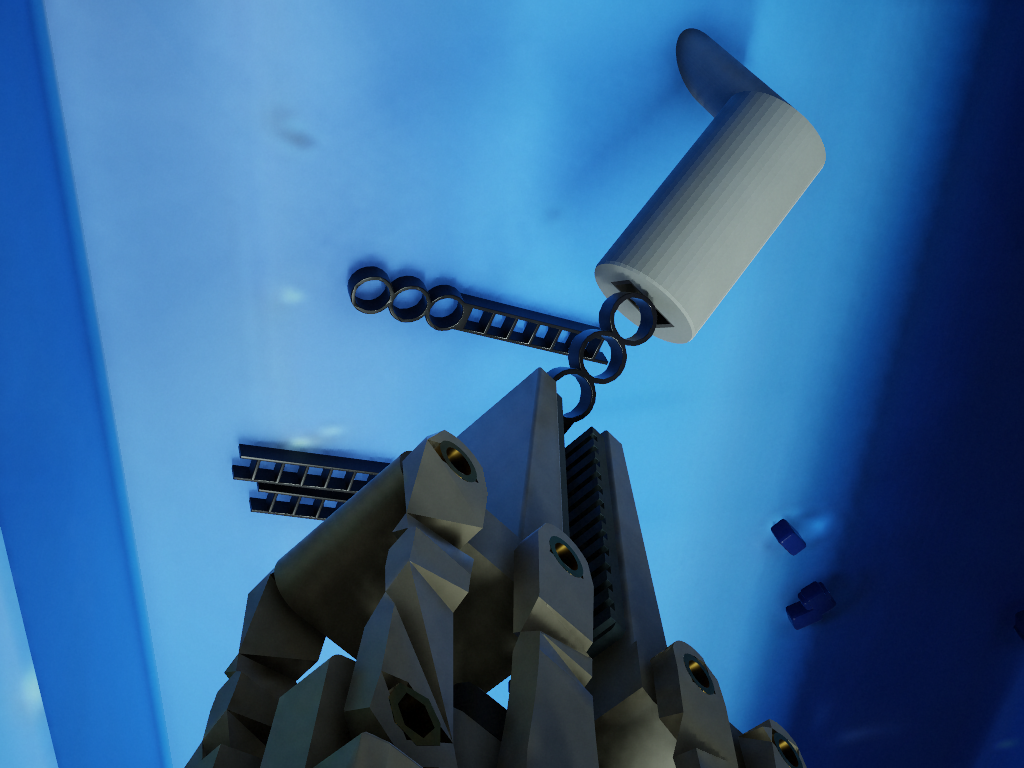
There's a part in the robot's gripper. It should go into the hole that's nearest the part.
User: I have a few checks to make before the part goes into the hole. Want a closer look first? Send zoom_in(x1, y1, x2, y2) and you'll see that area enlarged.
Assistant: zoom_in(500, 200, 740, 440)
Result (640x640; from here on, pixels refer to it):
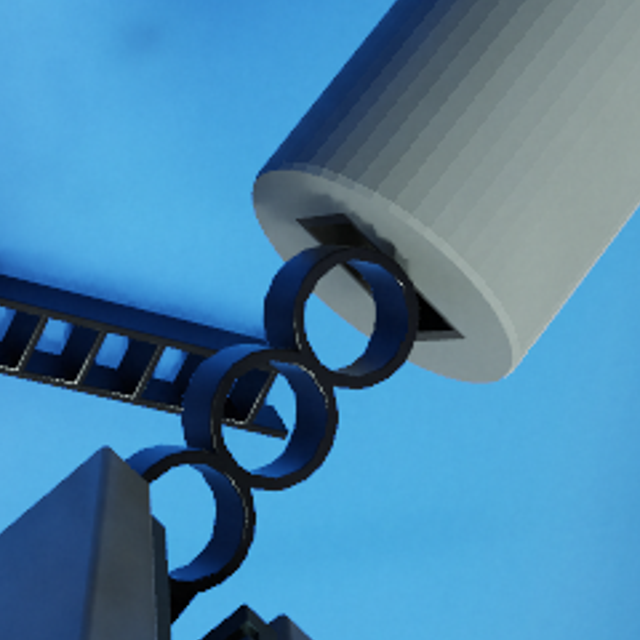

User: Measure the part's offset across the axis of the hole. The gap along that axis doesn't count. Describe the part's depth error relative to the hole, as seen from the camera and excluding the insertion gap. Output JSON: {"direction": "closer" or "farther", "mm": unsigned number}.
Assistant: {"direction": "closer", "mm": 5}

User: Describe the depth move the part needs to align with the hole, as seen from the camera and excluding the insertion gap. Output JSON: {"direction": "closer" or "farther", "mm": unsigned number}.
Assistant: {"direction": "farther", "mm": 5}

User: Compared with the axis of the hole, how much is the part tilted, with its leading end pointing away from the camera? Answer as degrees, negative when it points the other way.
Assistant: -4

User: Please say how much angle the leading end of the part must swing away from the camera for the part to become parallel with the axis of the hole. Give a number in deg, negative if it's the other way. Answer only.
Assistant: 4
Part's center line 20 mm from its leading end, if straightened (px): [212, 483]
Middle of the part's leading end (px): [384, 263]
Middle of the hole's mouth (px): [380, 278]
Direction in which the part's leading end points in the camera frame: [0.63, -0.76, 0.17]
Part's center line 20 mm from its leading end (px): [205, 483]

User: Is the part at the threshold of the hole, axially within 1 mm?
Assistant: Yes
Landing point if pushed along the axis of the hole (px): [391, 254]
